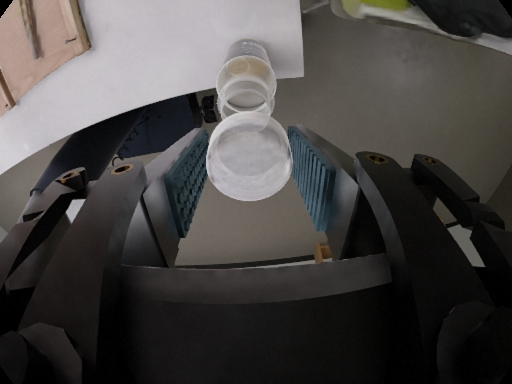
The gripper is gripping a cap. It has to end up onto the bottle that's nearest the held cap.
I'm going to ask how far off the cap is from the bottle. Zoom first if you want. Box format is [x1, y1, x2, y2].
[170, 40, 340, 210]
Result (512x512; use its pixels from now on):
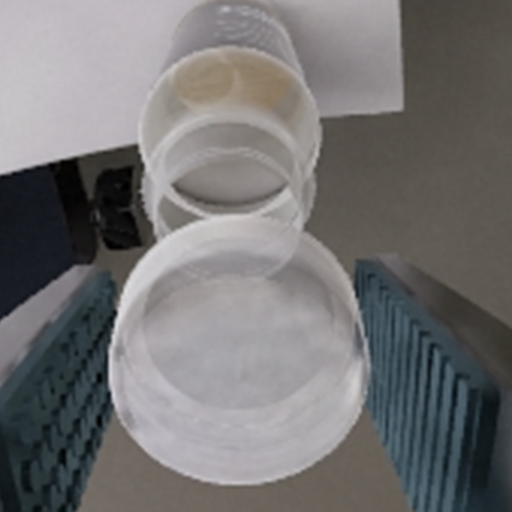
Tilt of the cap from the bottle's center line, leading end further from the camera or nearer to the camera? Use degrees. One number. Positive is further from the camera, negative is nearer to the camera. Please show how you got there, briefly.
Leading end at (238, 328)
20 mm back along its center line: (238, 384)
If it were straight, that would be at (240, 406)
The difference has a component of 20.1 px nearer to the camera
At about 4.84 px/mm, that's 20.1 / 4.84 = 4.2 mm
Its rear end leans asin(4.2 / 20) = 12° that way, so its leading end points further from the camera
=> 12
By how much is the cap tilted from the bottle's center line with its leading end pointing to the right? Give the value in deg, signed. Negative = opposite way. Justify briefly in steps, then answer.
Leading end at (238, 328)
20 mm back along its center line: (238, 384)
If it were straight, that would be at (240, 406)
The difference has a component of 1.9 px to the left
At about 6.62 px/mm, that's 1.9 / 6.62 = 0.3 mm
Its rear end leans asin(0.3 / 20) = 1° that way, so its leading end points to the right
=> 1
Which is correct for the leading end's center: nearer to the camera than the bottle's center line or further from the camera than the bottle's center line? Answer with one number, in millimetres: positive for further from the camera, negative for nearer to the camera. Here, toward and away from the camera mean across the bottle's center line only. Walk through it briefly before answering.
Leading end at (238, 328), bottle at (228, 221)
Gap along the axis ≈ 37.9 mm
Pushed straight on, it lands at (235, 227)
Its miss has a component of 6.2 px further from the camera
Scale that way ≈ 3.91 px/mm
Offset = 6.2 / 3.91 = 1.6 mm
=> 1.6
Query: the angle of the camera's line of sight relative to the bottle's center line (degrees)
27°
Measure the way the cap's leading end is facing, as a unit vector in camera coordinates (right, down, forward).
[-0.03, -0.59, 0.80]
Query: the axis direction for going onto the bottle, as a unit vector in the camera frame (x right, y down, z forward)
[-0.04, -0.75, 0.66]
